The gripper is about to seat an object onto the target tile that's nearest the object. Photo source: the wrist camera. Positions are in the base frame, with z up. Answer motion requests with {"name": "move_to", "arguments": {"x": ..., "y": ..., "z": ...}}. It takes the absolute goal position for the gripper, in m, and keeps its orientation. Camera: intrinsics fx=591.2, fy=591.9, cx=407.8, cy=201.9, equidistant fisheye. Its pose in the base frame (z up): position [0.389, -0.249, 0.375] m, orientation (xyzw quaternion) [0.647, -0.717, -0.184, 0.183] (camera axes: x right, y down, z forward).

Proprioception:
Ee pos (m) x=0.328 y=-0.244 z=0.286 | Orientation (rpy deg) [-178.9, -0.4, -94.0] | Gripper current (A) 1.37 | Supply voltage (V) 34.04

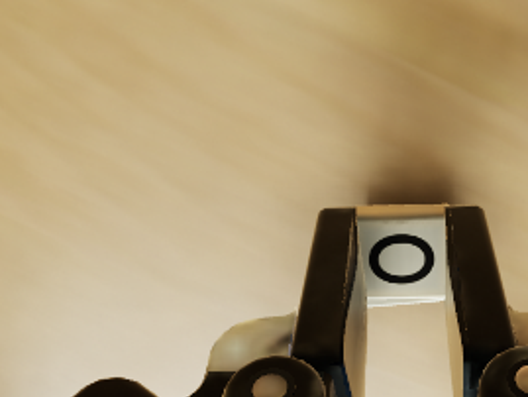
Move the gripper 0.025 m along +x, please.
{"name": "move_to", "arguments": {"x": 0.353, "y": -0.244, "z": 0.286}}
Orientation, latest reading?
[-178.9, -0.4, -94.0]
